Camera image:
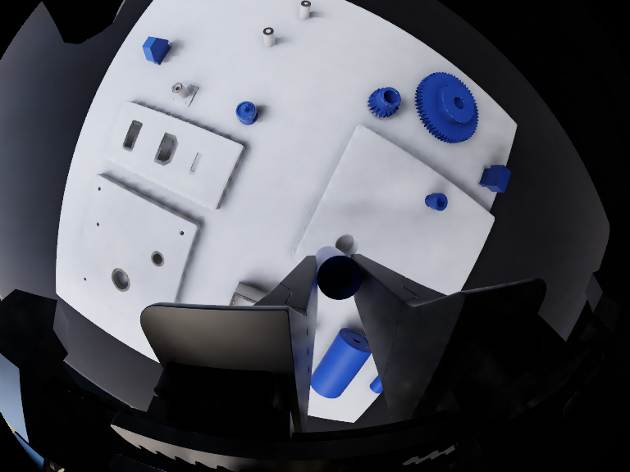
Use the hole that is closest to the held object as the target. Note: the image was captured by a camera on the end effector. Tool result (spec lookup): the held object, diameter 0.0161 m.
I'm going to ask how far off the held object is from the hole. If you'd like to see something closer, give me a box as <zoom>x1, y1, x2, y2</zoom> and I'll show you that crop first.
<zoom>250, 180, 400, 330</zoom>
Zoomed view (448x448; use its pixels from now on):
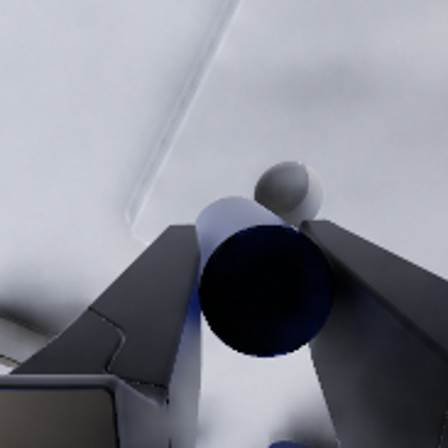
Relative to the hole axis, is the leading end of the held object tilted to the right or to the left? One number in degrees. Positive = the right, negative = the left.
4.4
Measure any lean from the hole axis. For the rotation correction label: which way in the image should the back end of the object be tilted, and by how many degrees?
Right, 4.4°
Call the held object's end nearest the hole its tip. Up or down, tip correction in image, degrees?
Up 10.2°
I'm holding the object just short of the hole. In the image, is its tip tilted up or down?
Down
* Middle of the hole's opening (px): (289, 196)
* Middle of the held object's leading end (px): (234, 240)
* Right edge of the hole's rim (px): (323, 195)
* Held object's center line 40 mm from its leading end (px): (258, 279)
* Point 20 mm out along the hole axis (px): (310, 219)
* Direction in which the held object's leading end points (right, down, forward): [-0.02, -0.03, 1.00]
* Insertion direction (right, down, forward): [-0.10, -0.20, 0.97]
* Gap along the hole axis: 38.6 mm
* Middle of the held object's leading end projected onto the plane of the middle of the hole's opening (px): (208, 190)
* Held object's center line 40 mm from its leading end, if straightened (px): (281, 330)
